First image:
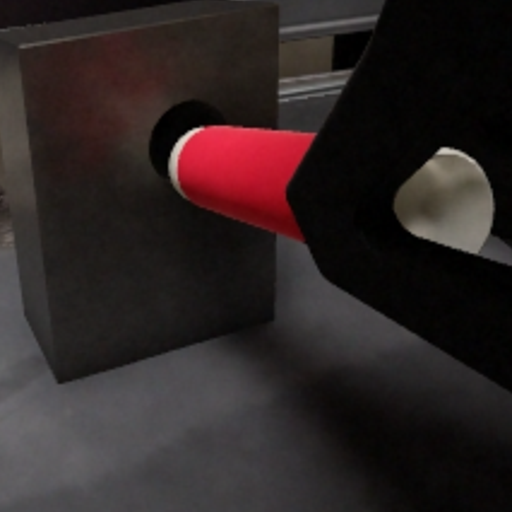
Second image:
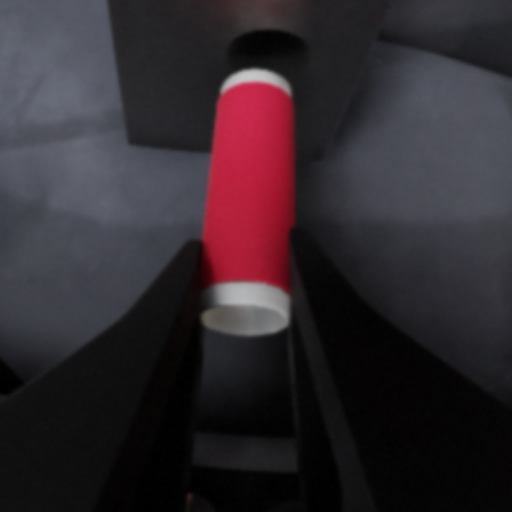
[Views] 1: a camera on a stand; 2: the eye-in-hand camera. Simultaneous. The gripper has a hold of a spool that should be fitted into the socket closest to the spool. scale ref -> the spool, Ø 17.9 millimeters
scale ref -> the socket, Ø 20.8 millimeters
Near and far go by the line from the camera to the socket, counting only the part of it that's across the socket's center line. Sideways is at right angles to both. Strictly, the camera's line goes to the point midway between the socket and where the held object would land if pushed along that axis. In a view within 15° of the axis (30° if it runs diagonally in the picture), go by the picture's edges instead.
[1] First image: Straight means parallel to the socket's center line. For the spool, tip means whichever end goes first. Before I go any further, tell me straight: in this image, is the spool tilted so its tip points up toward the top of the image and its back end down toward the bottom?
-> No

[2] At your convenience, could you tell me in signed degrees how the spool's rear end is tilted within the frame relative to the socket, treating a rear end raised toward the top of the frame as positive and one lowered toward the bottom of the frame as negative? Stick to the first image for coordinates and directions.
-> +8.6°

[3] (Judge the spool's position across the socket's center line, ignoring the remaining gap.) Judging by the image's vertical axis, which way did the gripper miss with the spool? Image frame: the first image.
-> Down

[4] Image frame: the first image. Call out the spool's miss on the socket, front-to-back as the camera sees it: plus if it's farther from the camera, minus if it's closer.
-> -1 mm

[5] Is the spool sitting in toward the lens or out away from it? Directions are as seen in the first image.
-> in

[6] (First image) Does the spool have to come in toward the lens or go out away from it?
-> out

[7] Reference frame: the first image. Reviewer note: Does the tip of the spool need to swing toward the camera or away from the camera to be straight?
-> The tip needs to swing 7.4° toward the camera.

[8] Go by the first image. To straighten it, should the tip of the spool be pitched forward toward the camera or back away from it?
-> The tip should be pitched forward toward the camera.
